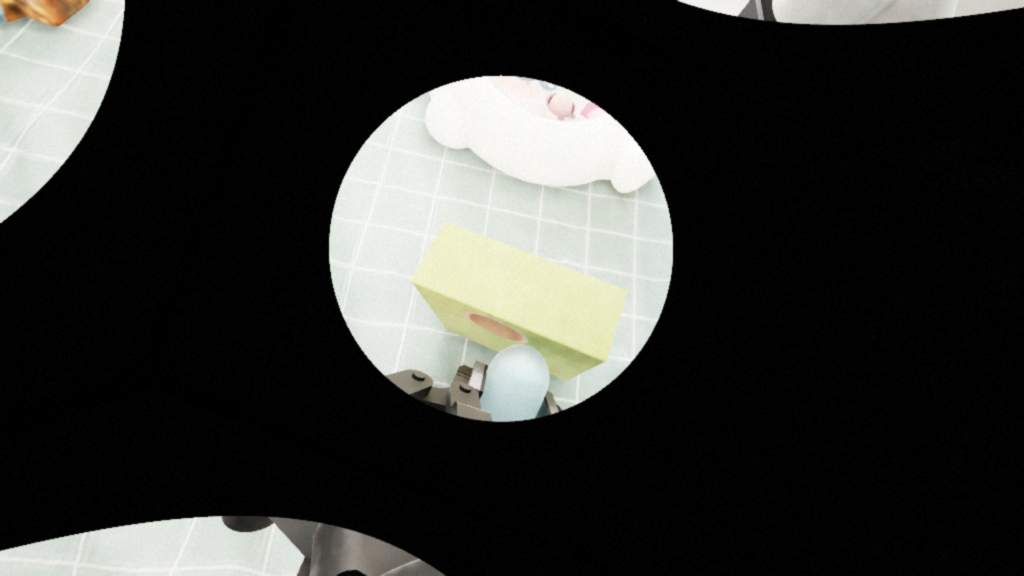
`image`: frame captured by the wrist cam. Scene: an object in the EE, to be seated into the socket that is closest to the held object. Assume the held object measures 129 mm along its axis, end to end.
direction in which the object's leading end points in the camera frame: [0.40, -0.91, -0.06]
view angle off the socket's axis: 78°
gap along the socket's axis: 4 mm
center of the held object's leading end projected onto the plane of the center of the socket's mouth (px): (534,339)
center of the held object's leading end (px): (531,347)
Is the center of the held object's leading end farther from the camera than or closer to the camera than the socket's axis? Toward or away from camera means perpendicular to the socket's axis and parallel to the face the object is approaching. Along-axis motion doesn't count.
closer
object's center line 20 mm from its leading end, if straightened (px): (516,386)
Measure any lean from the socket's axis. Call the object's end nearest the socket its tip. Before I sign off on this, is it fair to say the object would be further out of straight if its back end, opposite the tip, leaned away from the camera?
Yes
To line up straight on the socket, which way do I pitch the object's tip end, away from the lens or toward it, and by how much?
Away from the lens, 23°
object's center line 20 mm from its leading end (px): (515,383)
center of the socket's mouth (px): (495,328)
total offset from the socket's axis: 24 mm
